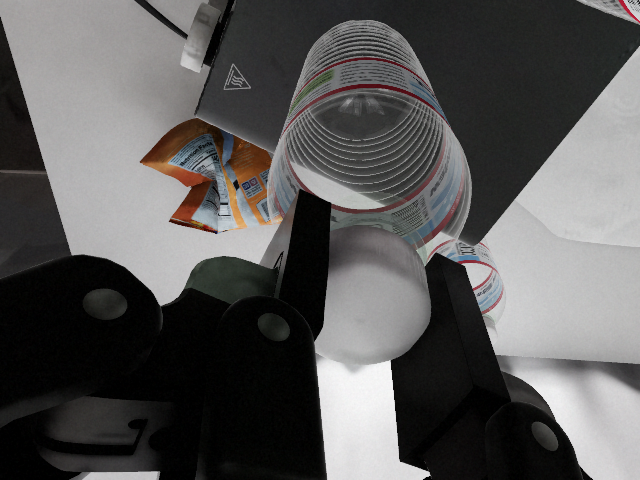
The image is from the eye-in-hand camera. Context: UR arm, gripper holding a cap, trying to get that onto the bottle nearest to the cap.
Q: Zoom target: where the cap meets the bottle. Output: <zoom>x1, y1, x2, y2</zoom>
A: <zoom>270, 50, 630, 410</zoom>
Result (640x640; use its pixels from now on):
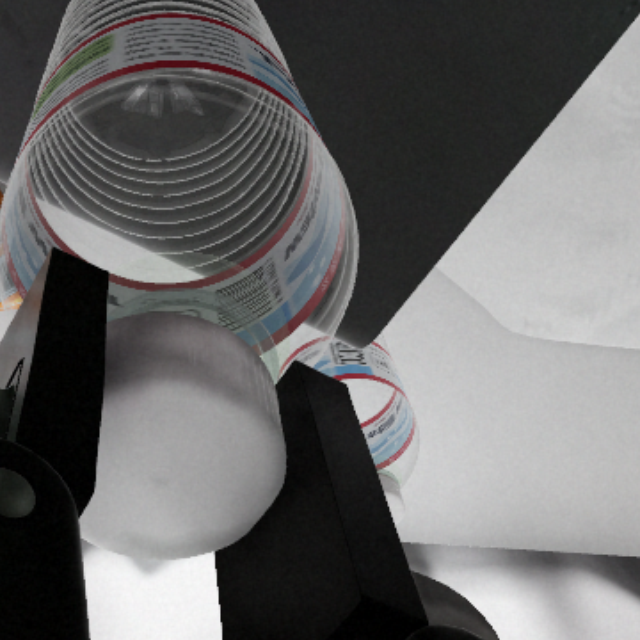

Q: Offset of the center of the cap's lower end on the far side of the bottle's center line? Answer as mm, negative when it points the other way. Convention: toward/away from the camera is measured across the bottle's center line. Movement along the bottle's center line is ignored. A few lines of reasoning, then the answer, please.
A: Leading end at [158, 412], bottle at [179, 379]
Gap along the axis ≈ 19.9 mm
Pushed straight on, it lands at [158, 323]
Its miss has a component of 56.7 px towards the camera
Scale that way ≈ 6.06 px/mm
Offset = 56.7 / 6.06 = 9.4 mm
=> -9.4

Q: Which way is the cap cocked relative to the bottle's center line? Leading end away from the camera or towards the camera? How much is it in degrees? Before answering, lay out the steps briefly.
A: If it were straight, the cap would be seen about 37° from end-on
It's seen about 37° from end-on
Its back end leans 37 - 37 = 0°
=> 0°

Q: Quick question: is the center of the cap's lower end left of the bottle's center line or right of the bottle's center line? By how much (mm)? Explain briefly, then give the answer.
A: Leading end at [158, 412], bottle at [179, 379]
Gap along the axis ≈ 19.9 mm
Pushed straight on, it lands at [158, 323]
Its miss has a component of 19.5 px left
Scale that way ≈ 7.29 px/mm
Offset = 19.5 / 7.29 = 2.7 mm
=> left, 2.7 mm
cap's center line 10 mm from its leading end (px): [160, 469]
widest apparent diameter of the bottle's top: 201 px
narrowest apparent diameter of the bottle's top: 161 px
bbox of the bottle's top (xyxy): [79, 292, 280, 456]
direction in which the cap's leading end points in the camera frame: [0.05, -0.54, 0.84]
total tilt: 0°
